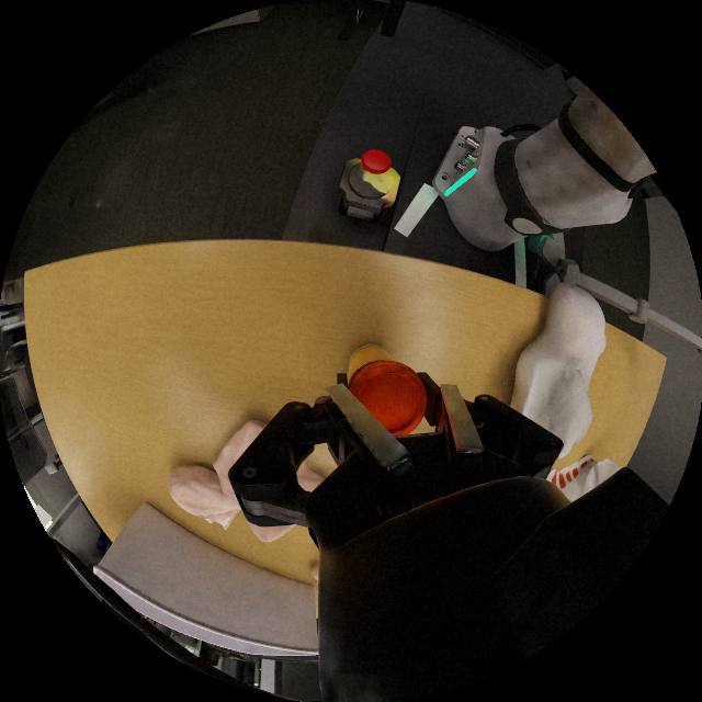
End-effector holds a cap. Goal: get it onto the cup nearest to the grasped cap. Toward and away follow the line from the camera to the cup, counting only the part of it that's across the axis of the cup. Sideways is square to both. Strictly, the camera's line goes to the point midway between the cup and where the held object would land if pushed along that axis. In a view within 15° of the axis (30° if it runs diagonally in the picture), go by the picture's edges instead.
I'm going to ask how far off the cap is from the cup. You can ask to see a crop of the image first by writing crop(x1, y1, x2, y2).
crop(300, 300, 450, 450)
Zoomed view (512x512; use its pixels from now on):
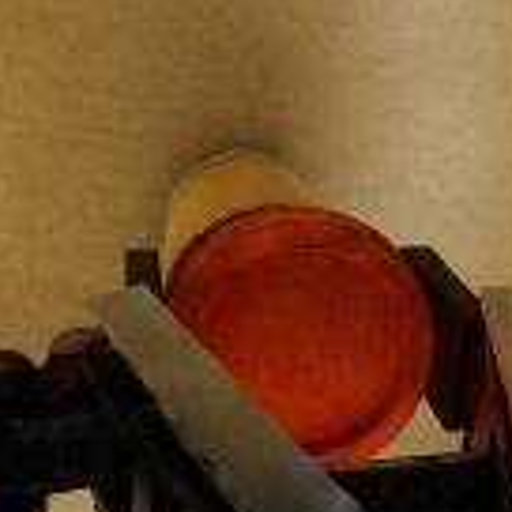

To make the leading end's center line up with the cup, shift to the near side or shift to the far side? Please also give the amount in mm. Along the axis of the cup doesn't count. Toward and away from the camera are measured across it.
Far side, 0.4 mm

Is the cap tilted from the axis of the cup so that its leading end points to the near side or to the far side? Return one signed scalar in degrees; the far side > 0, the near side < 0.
8.7

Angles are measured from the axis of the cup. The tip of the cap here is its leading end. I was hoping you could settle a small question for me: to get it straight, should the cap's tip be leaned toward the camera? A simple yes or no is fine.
Yes

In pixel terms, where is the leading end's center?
x=295, y=344

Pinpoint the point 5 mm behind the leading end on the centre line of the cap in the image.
x=301, y=352

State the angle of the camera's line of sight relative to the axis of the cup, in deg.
26.5 deg

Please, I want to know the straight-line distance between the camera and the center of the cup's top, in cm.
17.4 cm

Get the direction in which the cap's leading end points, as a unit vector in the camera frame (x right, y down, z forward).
[-0.09, -0.08, 0.99]

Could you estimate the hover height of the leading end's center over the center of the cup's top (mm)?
19.2 mm

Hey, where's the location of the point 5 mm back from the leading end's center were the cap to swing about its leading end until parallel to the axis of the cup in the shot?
x=301, y=356

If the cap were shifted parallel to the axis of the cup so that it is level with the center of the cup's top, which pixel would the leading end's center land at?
x=273, y=304

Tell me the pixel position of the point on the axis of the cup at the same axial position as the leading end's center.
x=295, y=346

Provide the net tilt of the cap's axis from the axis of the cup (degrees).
9.5 deg
